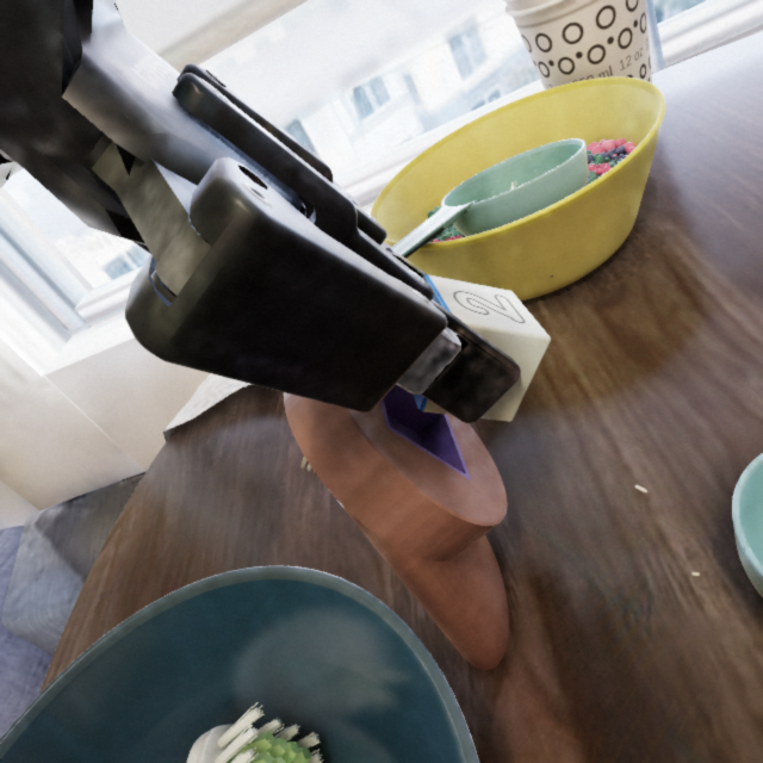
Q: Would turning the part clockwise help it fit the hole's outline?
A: Yes.
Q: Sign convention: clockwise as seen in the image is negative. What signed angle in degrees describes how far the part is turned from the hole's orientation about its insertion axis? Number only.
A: 4
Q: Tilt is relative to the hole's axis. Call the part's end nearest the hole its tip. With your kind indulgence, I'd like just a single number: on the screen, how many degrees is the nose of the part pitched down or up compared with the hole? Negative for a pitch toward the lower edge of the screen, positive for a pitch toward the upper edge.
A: -21°
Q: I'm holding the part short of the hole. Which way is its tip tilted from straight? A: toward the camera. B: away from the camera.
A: B
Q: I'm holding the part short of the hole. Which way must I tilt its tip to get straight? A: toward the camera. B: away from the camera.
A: A
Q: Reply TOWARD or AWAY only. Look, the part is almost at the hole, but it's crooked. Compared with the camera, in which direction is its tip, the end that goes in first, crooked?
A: AWAY
